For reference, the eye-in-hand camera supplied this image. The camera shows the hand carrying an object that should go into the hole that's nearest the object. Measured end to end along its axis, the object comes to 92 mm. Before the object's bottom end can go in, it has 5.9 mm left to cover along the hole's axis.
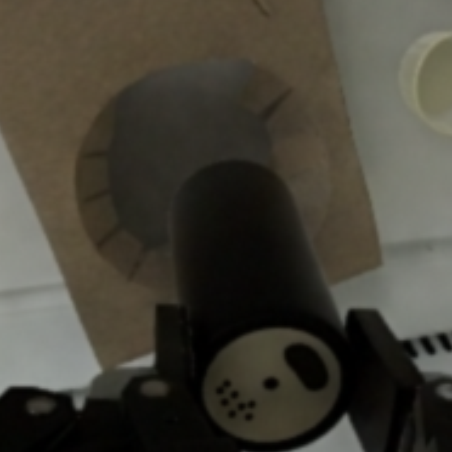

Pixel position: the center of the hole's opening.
(208, 181)

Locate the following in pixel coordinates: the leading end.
(232, 219)

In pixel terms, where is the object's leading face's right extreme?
(296, 221)

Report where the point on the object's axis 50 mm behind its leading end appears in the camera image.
(251, 294)

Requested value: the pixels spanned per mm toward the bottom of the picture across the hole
3.0

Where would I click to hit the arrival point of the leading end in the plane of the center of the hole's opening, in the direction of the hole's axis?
(227, 212)

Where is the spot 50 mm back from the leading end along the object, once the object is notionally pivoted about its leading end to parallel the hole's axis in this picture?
(286, 285)

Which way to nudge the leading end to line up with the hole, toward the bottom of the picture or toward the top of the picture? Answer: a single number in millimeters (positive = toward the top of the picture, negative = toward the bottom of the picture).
10.7

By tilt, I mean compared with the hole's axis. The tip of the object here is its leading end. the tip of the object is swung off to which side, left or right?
right

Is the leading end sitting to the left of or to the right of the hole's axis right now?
Right

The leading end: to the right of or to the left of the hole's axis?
Right

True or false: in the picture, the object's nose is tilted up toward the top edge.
True

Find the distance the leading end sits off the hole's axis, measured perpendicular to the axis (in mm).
12.7 mm
